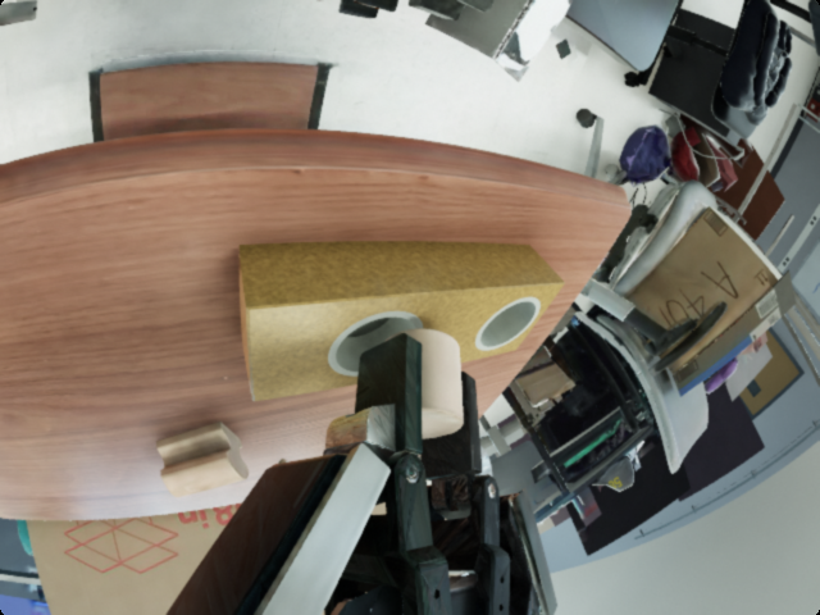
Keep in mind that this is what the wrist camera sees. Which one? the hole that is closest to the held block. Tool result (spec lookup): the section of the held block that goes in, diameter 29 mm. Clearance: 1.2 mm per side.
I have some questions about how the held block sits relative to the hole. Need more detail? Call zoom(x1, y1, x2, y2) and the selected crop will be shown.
zoom(210, 210, 480, 480)
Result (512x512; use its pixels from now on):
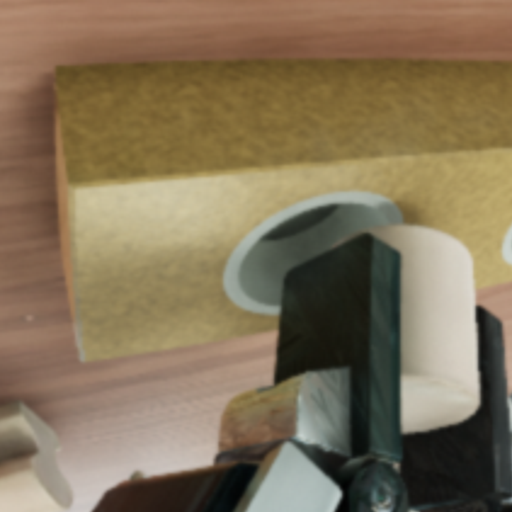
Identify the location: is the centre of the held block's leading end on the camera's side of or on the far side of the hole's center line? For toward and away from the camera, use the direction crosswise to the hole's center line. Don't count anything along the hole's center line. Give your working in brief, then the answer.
Leading end at [398, 265], hole at [316, 258]
Gap along the axis ≈ 6.6 mm
Pushed straight in, it lands at [384, 239]
Its miss has a component of 14.1 px away from the camera
Scale that way ≈ 2.69 px/mm
Offset = 14.1 / 2.69 = 5.2 mm
So: Far side
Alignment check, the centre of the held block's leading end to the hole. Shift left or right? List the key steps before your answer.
Leading end at [398, 265], hole at [316, 258]
Gap along the axis ≈ 6.6 mm
Pushed straight in, it lands at [384, 239]
Its miss has a component of 69.2 px right
Scale that way ≈ 5.1 px/mm
Offset = 69.2 / 5.1 = 13.6 mm
So: Left
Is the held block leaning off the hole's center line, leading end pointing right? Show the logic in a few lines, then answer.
Leading end at [398, 265]
10 mm back along its center line: [398, 310]
If it were straight, that would be at [420, 306]
The difference has a component of 22.0 px left
At about 5.35 px/mm, that's 22.0 / 5.35 = 4.1 mm
Its tail end leans asin(4.1 / 10) = 24° that way, so its leading end points right
So: Yes
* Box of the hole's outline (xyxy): [238, 202, 390, 306]
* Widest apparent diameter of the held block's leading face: 147 px
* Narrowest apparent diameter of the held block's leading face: 78 px
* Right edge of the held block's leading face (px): [471, 256]
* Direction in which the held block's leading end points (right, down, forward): [0.02, -0.78, 0.63]
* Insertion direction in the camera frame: [-0.41, -0.71, 0.58]
